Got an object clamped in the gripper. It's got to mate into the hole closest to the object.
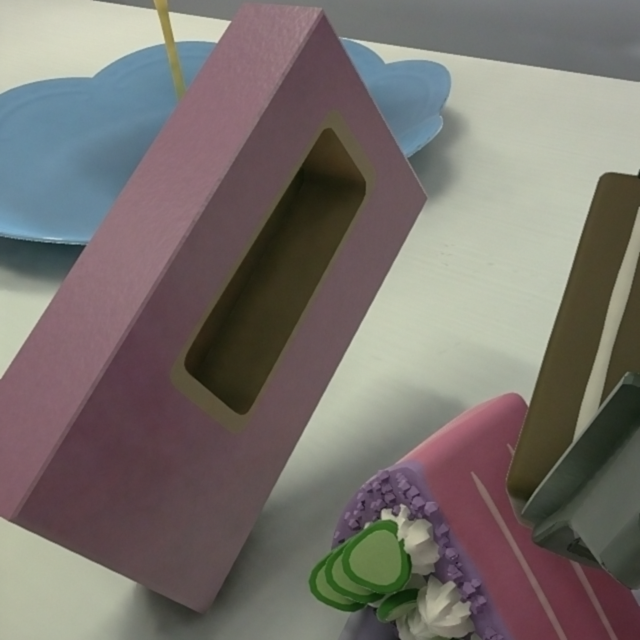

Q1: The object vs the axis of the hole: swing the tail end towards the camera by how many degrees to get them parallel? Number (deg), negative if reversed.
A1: 10
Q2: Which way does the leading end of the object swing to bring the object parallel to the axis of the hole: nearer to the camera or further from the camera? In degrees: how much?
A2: further, 10°
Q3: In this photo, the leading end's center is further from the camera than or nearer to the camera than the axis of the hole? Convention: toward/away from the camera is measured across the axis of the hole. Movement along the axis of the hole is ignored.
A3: nearer
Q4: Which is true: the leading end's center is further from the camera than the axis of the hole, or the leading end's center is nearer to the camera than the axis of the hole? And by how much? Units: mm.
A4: nearer, 4.8 mm
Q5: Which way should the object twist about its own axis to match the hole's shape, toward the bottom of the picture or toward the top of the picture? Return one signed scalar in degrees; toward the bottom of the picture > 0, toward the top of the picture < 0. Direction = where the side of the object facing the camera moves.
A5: -1
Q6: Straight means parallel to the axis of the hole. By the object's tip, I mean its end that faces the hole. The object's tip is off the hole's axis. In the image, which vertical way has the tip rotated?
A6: Down
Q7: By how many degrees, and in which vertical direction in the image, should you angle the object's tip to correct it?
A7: 3° up
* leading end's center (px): (556, 344)
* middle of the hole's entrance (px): (283, 269)
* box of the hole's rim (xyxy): [179, 116, 371, 420]
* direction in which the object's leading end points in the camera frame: [-0.88, -0.22, 0.42]
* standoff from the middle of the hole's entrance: 70.4 mm
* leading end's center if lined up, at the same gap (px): (564, 347)
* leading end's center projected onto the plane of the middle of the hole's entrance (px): (271, 264)
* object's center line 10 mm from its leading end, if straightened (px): (607, 358)
